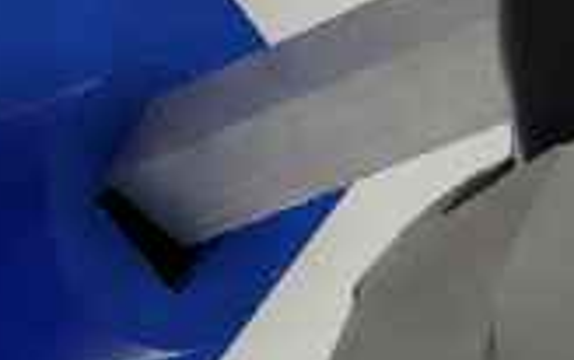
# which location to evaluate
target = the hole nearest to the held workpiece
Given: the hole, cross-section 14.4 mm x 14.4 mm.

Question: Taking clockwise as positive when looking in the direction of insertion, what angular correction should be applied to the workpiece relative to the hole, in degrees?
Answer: 9°

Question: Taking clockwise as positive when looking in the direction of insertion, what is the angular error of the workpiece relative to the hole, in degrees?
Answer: -9°

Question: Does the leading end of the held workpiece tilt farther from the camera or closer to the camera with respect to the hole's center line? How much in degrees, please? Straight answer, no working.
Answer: Farther, 1°

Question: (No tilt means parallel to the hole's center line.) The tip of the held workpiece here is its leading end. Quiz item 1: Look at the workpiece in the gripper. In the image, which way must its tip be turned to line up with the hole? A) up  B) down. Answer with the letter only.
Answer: A

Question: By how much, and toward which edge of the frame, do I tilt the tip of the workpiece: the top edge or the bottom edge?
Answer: 4° toward the top edge

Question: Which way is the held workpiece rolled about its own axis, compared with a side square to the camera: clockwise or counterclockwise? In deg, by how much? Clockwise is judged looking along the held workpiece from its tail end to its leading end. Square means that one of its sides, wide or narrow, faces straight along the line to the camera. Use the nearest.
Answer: Counterclockwise, 31°

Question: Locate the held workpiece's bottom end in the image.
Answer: (168, 173)

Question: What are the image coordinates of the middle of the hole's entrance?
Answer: (172, 206)

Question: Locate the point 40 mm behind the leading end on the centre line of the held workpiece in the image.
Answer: (388, 80)

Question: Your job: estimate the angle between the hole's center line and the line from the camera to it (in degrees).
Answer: 41°

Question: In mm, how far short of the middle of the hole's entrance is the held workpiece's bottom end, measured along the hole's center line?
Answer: 1.2 mm

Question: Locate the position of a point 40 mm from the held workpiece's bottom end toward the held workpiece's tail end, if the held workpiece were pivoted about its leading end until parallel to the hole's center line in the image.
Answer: (399, 101)
